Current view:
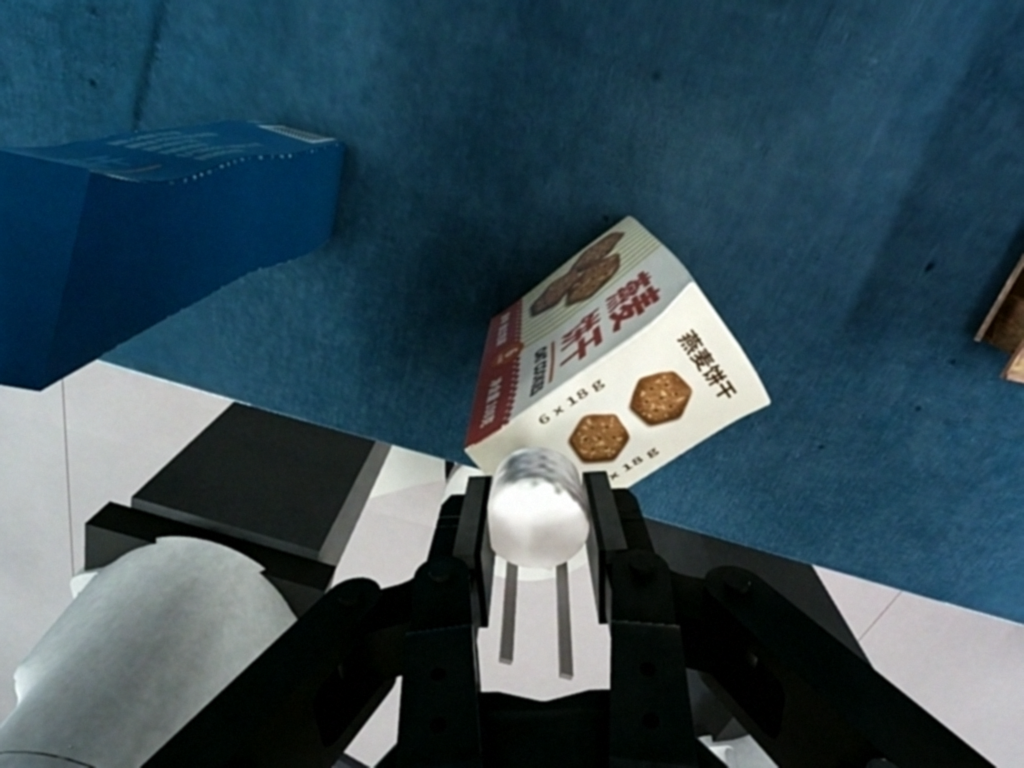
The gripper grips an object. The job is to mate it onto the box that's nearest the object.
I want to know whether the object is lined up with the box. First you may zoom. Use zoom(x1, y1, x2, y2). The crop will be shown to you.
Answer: zoom(330, 230, 710, 610)
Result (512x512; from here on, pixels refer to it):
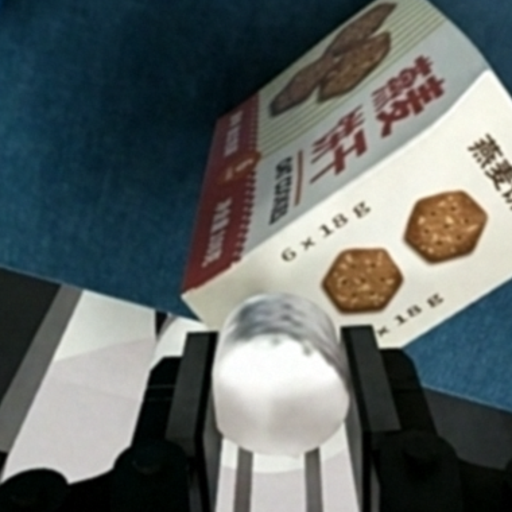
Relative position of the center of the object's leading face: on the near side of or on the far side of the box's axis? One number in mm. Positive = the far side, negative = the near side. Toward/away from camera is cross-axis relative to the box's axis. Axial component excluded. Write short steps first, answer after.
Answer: Leading end at (279, 340), box at (340, 296)
Gap along the axis ≈ 30.6 mm
Pushed straight on, it lands at (280, 269)
Its miss has a component of 29.8 px to the near side
Scale that way ≈ 3.35 px/mm
Offset = 29.8 / 3.35 = 8.9 mm
=> -8.9
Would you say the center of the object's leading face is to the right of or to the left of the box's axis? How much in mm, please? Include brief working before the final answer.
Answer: Leading end at (279, 340), box at (340, 296)
Gap along the axis ≈ 30.6 mm
Pushed straight on, it lands at (280, 269)
Its miss has a component of 58.9 px left
Scale that way ≈ 3.91 px/mm
Offset = 58.9 / 3.91 = 15.1 mm
=> Left, 15.1 mm
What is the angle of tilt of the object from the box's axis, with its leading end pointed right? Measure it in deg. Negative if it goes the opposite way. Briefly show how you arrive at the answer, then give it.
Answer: Leading end at (279, 340)
20 mm back along its center line: (276, 400)
If it were straight, that would be at (278, 399)
The difference has a component of 1.6 px left
At about 5.11 px/mm, that's 1.6 / 5.11 = 0.3 mm
Its back end leans asin(0.3 / 20) = 1° that way, so its leading end points right
=> +1
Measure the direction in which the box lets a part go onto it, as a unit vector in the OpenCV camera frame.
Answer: [0.05, -0.43, 0.90]
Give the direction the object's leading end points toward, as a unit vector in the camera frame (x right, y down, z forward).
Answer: [0.06, -0.43, 0.90]
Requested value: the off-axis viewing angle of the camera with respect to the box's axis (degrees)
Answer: 32°
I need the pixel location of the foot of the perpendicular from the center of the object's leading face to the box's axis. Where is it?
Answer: (349, 370)
